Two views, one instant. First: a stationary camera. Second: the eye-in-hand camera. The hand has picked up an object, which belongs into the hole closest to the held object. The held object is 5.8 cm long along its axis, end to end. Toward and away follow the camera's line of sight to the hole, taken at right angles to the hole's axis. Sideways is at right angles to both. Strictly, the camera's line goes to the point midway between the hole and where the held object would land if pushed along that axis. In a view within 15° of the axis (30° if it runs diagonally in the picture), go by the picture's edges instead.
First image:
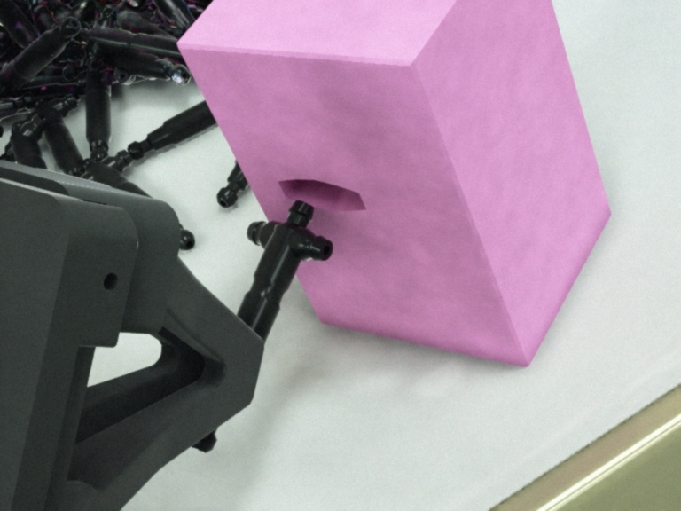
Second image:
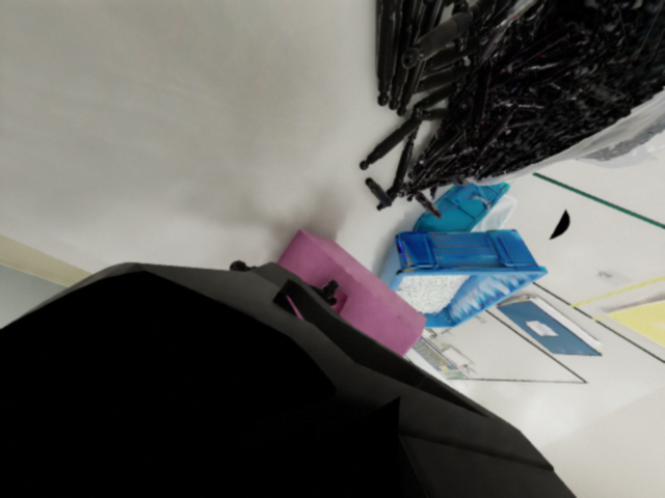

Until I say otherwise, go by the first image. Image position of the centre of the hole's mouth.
(321, 195)
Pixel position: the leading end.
(304, 204)
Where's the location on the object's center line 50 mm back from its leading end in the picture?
(213, 414)
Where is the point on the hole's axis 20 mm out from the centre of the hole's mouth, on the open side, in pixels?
(275, 260)
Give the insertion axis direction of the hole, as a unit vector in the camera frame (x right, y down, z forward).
[0.48, -0.71, 0.51]
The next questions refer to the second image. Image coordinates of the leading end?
(333, 301)
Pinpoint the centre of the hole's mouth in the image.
(333, 308)
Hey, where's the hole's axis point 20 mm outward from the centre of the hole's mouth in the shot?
(313, 313)
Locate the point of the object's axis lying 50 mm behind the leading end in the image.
(252, 273)
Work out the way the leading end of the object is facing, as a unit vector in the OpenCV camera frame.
[0.62, 0.38, 0.68]
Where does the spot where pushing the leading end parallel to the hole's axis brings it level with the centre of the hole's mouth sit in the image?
(335, 301)
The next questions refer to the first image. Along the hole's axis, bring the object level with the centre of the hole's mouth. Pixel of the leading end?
(309, 198)
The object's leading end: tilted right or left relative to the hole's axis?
left
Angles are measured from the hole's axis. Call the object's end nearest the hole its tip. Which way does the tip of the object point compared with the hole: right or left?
Left
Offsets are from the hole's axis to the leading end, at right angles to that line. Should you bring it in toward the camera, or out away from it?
In toward the camera
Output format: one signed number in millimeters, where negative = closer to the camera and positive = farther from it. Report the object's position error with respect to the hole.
3.8
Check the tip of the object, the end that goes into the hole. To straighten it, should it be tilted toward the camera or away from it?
Away from it
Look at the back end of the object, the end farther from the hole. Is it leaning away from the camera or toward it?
Away
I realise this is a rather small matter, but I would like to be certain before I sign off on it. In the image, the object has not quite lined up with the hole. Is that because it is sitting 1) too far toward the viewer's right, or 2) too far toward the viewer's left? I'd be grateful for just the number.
2
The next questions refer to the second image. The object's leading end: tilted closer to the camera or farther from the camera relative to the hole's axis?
closer
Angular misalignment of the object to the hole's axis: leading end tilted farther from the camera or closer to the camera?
closer
